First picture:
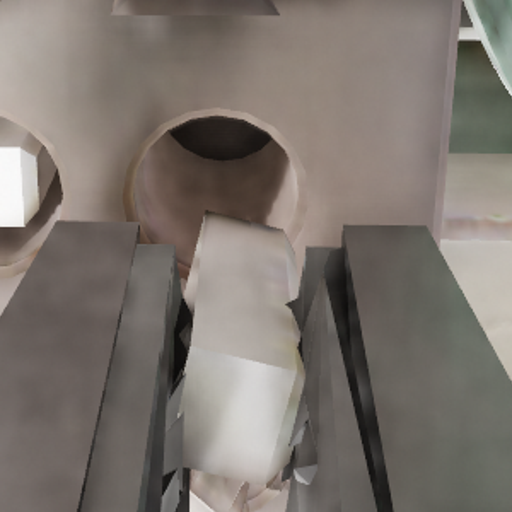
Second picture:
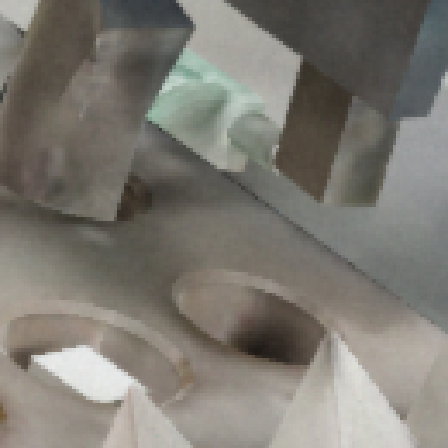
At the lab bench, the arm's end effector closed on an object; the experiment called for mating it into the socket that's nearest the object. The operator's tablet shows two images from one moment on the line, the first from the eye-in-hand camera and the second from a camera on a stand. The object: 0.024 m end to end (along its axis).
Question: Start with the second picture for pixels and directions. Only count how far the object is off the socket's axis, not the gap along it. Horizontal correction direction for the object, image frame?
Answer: left
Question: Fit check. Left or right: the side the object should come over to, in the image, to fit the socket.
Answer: Left
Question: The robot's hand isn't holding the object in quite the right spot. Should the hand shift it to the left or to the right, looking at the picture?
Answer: It should shift it to the left.
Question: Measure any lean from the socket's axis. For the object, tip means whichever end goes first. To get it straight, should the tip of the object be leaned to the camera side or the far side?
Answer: Lean it 2° to the far side.
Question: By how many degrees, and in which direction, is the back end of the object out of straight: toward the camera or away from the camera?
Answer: 2°, away from the camera
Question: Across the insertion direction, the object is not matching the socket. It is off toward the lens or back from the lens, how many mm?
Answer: Back from the lens, 1.3 mm.
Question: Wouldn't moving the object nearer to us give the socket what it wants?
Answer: Yes
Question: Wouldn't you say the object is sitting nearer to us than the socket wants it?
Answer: No
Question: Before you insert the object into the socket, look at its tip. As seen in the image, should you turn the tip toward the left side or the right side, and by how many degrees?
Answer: The left side, 3 degrees
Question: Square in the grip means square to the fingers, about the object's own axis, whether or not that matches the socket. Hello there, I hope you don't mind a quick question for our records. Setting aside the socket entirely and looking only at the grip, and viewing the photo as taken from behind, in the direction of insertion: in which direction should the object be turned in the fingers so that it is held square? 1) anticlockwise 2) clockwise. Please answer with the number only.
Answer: 1
